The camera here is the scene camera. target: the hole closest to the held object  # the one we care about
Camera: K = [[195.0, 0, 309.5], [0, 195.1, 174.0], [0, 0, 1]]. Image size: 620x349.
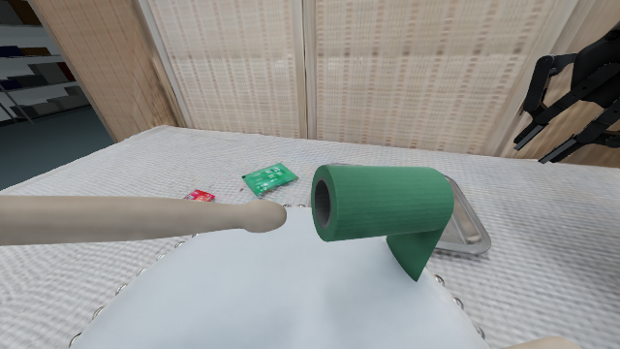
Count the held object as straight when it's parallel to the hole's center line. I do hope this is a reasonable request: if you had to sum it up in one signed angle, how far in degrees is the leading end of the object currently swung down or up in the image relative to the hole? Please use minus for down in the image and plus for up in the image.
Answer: -2°
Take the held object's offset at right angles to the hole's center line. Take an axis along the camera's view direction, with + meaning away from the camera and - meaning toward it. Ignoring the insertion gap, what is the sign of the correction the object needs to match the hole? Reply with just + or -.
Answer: -
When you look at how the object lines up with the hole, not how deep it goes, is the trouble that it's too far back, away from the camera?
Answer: Yes
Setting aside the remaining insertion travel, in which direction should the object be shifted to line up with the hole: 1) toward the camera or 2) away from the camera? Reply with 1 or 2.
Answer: 1
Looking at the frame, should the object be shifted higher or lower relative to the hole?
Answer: Higher
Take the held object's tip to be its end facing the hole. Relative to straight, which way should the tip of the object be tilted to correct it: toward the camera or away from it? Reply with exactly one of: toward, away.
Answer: away
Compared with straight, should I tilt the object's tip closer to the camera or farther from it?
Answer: Farther from the camera.
